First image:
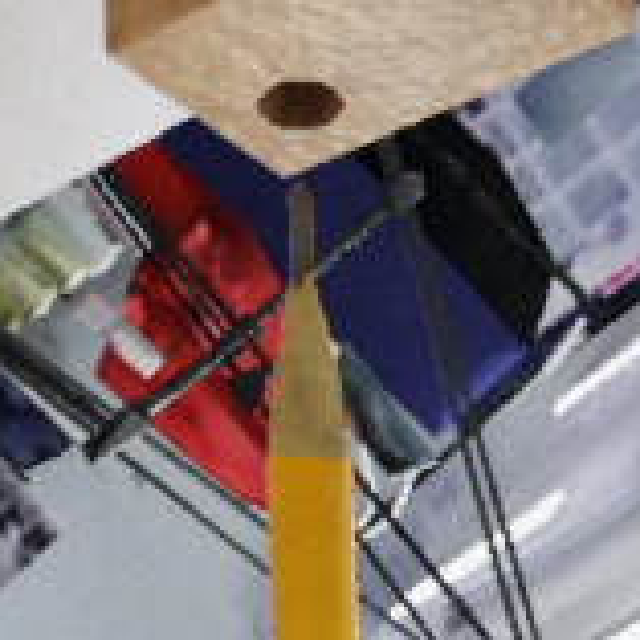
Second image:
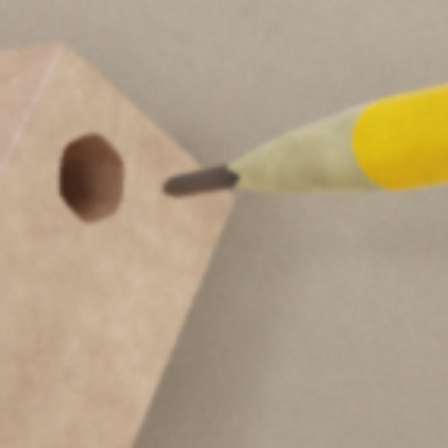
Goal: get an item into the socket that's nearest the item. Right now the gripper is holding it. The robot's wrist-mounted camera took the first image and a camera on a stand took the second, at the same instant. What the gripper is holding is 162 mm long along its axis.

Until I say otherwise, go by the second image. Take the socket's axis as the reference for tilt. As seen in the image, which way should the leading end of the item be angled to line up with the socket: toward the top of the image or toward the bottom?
top
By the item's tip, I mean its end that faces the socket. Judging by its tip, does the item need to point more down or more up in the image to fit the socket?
up
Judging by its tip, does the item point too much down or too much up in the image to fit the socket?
down
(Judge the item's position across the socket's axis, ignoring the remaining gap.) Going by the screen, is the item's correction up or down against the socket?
The correction is up on the screen.
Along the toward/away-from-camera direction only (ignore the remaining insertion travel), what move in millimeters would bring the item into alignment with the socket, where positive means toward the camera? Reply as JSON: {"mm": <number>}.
{"mm": 0.9}
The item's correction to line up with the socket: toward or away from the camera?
Toward
